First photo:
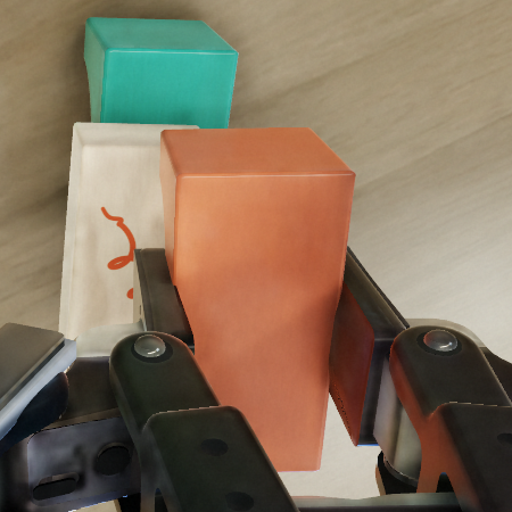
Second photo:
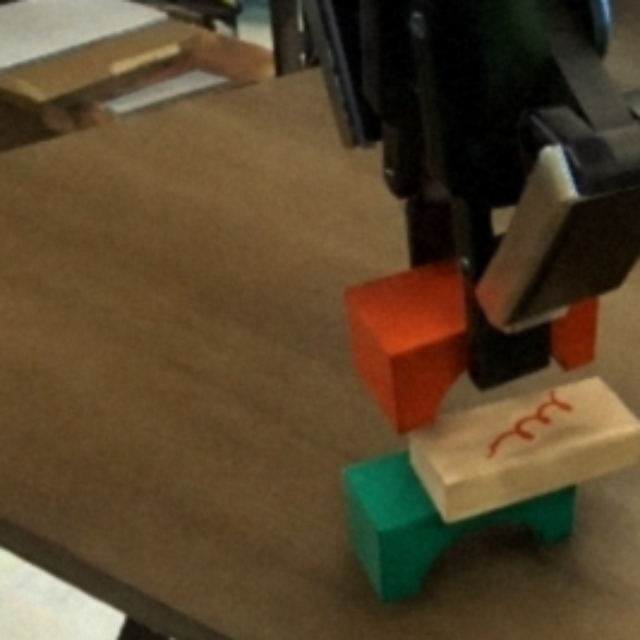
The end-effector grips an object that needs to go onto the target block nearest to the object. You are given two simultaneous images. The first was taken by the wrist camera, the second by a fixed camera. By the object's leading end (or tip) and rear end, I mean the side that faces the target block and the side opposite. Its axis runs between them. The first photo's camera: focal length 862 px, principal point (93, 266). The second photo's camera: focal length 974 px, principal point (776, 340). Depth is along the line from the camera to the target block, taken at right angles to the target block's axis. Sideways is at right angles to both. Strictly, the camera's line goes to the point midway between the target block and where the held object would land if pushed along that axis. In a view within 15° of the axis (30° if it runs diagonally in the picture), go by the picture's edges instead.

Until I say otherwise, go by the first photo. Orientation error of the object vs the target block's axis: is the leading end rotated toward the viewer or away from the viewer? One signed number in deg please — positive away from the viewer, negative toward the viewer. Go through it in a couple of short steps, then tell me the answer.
If it were straight, the object would be seen about 34° from end-on
It's seen about 26° from end-on
Its rear end leans 34 - 26 = 8° toward the viewer, so its leading end points away from the viewer
So: 8
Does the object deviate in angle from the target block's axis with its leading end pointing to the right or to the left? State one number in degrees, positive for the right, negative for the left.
4
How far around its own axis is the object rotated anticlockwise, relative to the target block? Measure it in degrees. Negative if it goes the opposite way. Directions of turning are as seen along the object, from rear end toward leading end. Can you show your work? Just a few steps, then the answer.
Across its leading end, its midline runs from (156, 269) to (298, 267)
Matched to the target block, that would run from (156, 264) to (297, 272)
So it's rolled about 4° anticlockwise
So: 4
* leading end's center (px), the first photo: (227, 268)
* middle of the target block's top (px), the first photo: (135, 274)
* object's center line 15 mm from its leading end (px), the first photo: (240, 299)
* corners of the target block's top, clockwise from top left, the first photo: (81, 144), (218, 147), (181, 382), (62, 386)
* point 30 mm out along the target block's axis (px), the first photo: (166, 350)
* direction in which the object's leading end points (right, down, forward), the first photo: [-0.02, -0.40, 0.92]
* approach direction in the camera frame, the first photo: [-0.15, -0.48, 0.86]
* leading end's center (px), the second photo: (479, 365)
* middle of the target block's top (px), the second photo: (529, 424)
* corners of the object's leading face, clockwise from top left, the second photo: (354, 369), (545, 305), (595, 361), (400, 437)
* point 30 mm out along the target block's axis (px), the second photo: (533, 338)
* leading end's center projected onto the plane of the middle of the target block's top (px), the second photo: (479, 401)
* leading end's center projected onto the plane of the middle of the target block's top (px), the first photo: (210, 239)
